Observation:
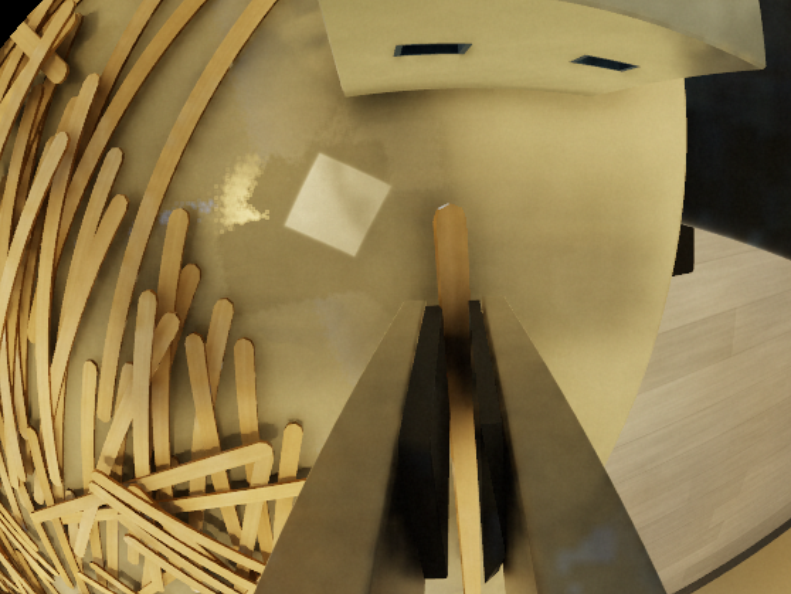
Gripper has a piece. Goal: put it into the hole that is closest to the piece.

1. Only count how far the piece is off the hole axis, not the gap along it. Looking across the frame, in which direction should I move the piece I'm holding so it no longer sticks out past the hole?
To the left.
